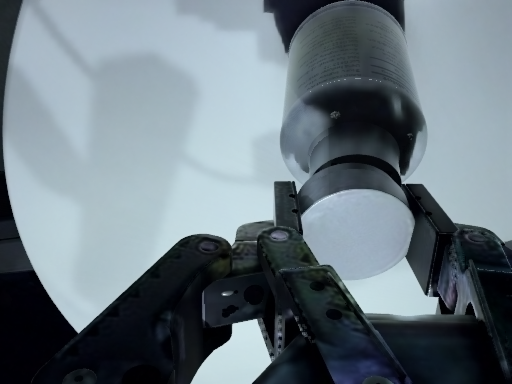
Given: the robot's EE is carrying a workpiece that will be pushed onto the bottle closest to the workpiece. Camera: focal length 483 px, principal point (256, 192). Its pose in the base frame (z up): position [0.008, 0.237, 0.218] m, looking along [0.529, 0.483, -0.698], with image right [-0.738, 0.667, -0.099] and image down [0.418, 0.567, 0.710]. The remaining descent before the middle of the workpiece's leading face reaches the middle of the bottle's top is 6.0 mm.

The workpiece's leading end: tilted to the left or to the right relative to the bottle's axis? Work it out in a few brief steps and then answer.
Leading end at (346, 206)
10 mm back along its center line: (350, 225)
If it were straight, that would be at (347, 228)
The difference has a component of 3.4 px to the right
At about 3.05 px/mm, that's 3.4 / 3.05 = 1.1 mm
Its rear end leans asin(1.1 / 10) = 6° that way, so its leading end points to the left
Answer: Left

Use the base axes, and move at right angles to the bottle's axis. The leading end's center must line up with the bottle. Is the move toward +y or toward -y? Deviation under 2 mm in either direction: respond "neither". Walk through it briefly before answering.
Move to the right ≈ 3.0 mm, along [-0.85, 0.53, 0.00]
Move further from the camera ≈ -2.7 mm, along [0.53, 0.85, 0.00]
y: 3.0 × 0.53 + -2.7 × 0.85 = -0.7 mm
Answer: neither

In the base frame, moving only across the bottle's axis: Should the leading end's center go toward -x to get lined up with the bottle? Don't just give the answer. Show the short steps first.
Move to the right ≈ 3.0 mm, along [-0.85, 0.53, 0.00]
Move further from the camera ≈ -2.7 mm, along [0.53, 0.85, 0.00]
x: 3.0 × -0.85 + -2.7 × 0.53 = -4.0 mm
Answer: Yes

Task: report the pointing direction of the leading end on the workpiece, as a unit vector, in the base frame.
[0.17, 0.06, -0.98]

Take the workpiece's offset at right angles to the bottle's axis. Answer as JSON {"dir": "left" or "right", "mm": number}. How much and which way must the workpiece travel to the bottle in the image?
{"dir": "right", "mm": 3.0}

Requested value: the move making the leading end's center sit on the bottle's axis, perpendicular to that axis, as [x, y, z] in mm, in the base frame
[-4.0, -0.7, 0.0]

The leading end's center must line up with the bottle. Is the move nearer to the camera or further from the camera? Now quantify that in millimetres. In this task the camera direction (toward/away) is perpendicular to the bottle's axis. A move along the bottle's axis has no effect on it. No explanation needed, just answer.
2.7 mm nearer

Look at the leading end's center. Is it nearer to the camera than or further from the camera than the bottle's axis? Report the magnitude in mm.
2.7 mm further

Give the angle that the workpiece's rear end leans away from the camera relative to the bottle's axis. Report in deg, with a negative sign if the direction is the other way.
-8

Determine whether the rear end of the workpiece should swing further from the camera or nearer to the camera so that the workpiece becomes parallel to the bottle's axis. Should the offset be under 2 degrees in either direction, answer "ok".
Further
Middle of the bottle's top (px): (354, 188)
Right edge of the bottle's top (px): (402, 186)
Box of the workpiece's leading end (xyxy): [294, 163, 399, 245]
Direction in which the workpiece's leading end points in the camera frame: [0.01, -0.59, 0.81]
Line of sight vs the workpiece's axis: 39 degrees
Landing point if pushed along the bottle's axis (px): (346, 194)
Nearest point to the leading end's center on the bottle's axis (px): (355, 201)
